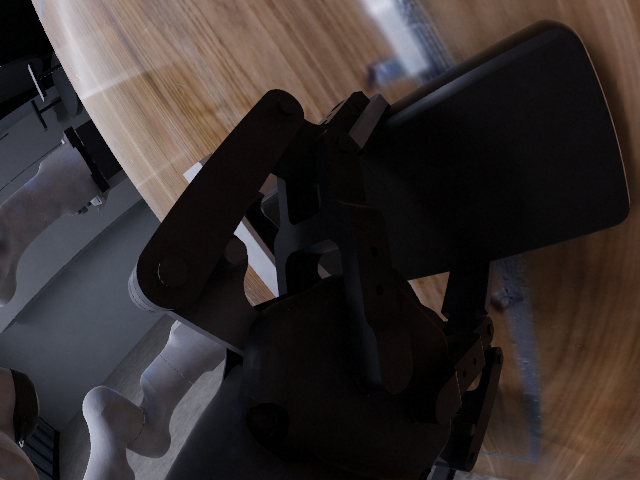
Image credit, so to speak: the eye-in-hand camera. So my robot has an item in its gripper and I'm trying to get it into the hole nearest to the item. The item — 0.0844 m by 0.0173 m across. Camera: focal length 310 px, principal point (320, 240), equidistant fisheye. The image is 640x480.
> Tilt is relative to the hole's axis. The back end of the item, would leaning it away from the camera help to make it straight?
Yes

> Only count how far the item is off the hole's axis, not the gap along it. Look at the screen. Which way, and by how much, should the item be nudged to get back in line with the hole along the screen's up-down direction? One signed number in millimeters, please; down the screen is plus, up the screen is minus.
+5.1 mm

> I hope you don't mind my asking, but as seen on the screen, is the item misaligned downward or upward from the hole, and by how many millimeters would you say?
Upward, 5.1 mm

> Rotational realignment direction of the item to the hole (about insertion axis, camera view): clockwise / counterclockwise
clockwise

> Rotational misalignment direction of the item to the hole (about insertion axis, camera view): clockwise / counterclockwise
counterclockwise

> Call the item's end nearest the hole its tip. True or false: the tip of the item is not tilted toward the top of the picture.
True

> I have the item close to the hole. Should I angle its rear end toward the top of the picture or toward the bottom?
Bottom

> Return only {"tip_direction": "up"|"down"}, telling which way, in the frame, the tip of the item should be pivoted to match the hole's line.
{"tip_direction": "up"}
